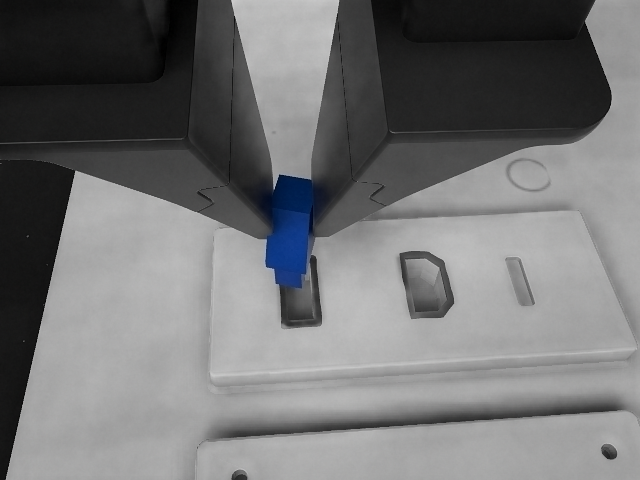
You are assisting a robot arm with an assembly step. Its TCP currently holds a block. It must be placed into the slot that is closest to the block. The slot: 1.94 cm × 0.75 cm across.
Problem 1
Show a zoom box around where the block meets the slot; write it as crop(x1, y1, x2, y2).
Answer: crop(190, 130, 390, 330)
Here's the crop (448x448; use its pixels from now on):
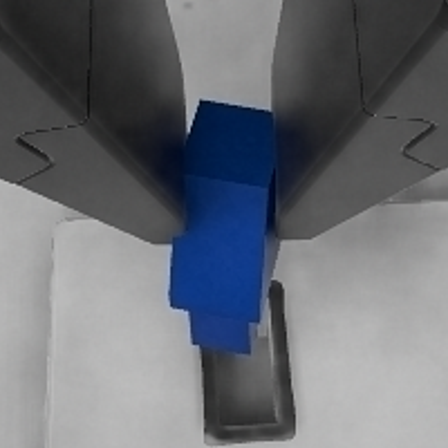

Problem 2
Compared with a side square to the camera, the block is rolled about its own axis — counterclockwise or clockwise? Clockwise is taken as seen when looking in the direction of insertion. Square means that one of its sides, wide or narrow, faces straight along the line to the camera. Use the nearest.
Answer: clockwise

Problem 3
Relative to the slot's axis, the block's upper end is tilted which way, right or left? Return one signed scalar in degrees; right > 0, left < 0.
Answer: 0

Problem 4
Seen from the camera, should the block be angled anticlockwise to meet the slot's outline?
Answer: Yes

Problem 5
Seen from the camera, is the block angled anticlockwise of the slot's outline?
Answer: No

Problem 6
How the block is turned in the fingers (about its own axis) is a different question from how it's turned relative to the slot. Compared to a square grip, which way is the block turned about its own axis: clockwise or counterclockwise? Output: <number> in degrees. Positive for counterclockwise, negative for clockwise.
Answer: -14

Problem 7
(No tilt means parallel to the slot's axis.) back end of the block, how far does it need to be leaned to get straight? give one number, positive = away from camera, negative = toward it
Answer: +2°

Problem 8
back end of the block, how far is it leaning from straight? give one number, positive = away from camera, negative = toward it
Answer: -2°

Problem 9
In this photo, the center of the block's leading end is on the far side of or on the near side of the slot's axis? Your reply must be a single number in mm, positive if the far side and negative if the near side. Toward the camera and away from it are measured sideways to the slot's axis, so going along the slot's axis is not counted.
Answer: -0.5
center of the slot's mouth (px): (245, 358)
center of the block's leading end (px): (238, 282)
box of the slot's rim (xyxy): [213, 294, 279, 427]
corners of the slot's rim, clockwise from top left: (213, 297), (269, 294), (279, 423), (219, 427)
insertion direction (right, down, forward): [-0.02, 0.59, 0.81]
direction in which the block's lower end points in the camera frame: [-0.01, 0.56, 0.83]

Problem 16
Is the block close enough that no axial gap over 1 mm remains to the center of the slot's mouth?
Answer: no
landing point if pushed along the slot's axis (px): (241, 362)
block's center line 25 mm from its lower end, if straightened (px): (234, 143)
